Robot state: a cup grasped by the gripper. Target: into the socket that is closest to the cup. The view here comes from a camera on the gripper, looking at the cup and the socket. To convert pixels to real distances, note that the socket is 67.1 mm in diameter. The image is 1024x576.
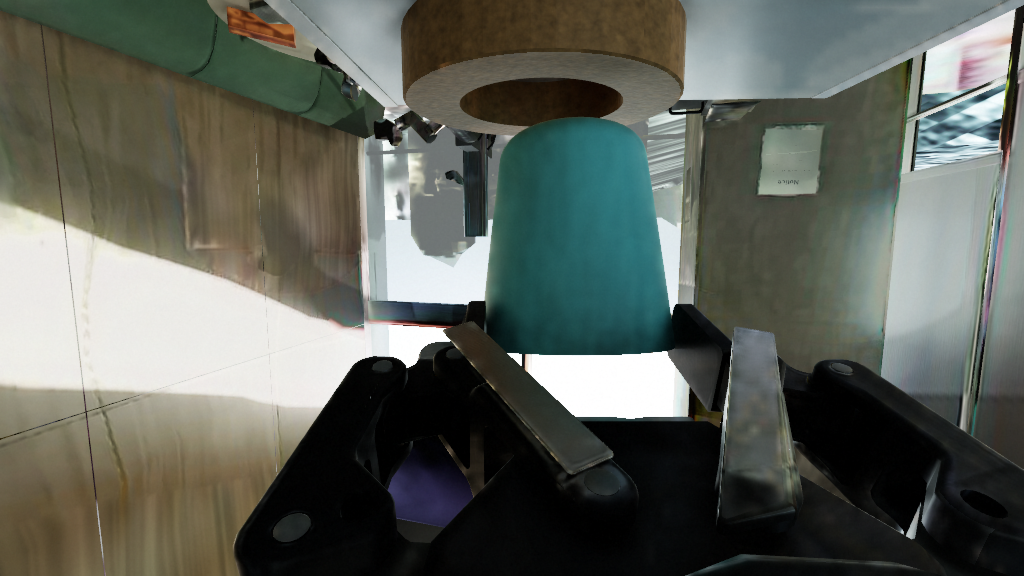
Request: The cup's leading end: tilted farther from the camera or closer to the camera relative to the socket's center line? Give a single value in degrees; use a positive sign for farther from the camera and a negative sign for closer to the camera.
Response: +9.4
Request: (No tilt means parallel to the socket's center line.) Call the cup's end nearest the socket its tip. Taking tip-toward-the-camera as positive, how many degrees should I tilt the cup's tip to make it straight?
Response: 9.4 degrees
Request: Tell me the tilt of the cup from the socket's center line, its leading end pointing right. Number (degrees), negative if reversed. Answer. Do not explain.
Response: -1.3
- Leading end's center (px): (571, 139)
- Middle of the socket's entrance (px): (540, 106)
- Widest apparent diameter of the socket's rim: 164 px
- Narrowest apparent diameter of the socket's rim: 49 px
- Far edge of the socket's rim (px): (542, 126)
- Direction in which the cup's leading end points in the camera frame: [-0.01, -1.00, 0.05]
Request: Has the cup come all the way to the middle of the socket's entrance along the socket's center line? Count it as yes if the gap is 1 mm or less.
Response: No
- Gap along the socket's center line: 14.3 mm
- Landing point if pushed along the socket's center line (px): (571, 102)
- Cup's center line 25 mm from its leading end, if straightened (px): (570, 201)
